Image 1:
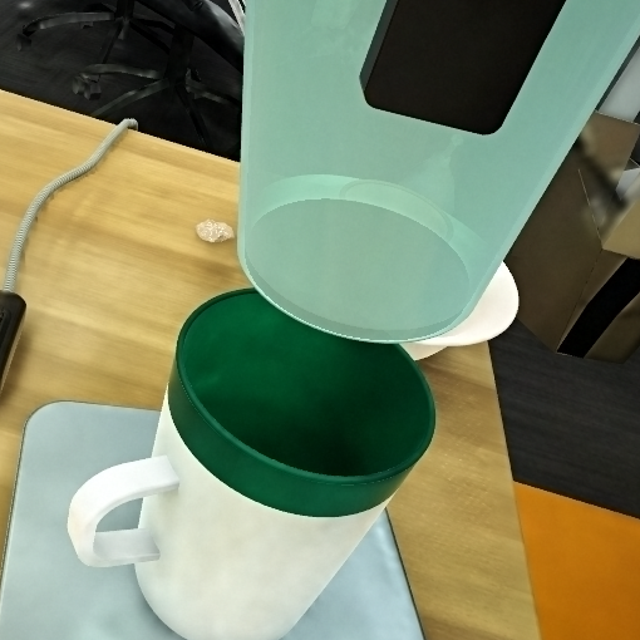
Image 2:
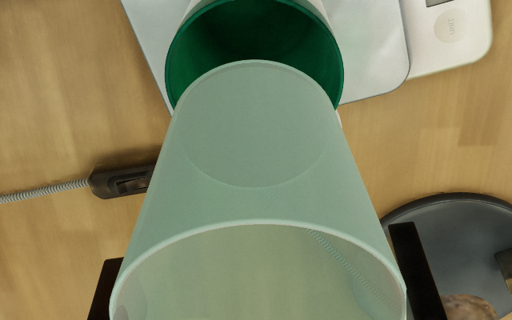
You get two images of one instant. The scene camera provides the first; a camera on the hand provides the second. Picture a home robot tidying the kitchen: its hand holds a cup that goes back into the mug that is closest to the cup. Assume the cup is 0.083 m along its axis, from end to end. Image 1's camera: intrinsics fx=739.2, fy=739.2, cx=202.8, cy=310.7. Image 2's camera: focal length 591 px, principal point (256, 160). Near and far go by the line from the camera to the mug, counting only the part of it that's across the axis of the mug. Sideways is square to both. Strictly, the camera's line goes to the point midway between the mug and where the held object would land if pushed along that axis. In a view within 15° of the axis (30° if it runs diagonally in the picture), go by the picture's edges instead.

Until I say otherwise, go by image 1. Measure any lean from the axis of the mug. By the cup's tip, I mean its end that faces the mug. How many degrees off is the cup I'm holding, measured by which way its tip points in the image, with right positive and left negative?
7°
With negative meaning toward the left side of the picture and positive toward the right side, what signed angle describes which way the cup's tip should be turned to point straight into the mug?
-7°
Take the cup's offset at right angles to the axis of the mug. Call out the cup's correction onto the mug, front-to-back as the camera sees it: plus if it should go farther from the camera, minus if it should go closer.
+0.6 mm
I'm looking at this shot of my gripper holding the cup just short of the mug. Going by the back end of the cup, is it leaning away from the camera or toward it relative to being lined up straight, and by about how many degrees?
Toward the camera, 3°
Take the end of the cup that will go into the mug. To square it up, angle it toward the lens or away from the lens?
Toward the lens
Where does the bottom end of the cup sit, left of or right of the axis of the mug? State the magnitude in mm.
0.2 mm right
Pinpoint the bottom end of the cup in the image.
(355, 266)
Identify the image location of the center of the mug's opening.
(307, 371)
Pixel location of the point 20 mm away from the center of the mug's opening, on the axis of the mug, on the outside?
(331, 317)
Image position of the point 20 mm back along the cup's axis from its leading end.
(375, 195)
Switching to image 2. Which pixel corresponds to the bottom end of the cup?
(254, 127)
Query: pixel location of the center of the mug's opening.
(254, 82)
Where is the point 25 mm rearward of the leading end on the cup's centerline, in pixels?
(255, 174)
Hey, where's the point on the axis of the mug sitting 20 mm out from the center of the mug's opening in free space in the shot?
(253, 105)
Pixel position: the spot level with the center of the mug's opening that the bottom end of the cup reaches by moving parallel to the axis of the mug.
(255, 82)
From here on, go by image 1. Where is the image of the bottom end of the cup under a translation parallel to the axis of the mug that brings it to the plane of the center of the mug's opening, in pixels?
(307, 372)
